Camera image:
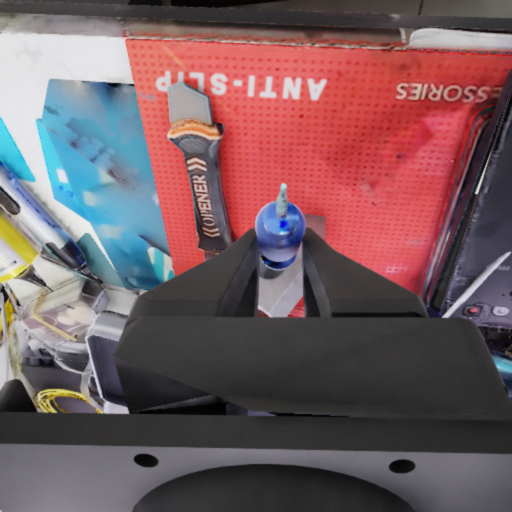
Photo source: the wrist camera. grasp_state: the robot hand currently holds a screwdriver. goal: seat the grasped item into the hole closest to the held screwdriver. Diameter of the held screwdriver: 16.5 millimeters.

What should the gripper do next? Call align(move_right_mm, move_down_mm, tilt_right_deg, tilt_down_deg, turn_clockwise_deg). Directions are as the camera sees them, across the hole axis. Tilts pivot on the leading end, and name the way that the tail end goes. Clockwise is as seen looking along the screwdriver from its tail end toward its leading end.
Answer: align(-8.3, -2.3, -12, -14, 0)

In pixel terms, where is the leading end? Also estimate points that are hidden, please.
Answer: (278,252)

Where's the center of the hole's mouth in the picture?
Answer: (269,262)

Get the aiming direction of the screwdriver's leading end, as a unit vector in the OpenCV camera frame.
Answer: [0.04, 0.11, 0.99]

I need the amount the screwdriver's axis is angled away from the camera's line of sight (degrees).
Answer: 7 degrees

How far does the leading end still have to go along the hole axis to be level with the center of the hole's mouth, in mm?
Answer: 18.5 mm

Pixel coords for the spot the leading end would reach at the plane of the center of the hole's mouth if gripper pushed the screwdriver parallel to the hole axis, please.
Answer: (286,265)

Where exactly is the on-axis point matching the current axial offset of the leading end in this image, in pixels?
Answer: (260,249)

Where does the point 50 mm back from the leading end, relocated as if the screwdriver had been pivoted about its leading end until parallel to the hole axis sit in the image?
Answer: (248,204)

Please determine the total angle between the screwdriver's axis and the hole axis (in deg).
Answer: 19 degrees

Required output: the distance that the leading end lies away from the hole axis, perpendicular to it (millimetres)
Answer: 8.6 mm
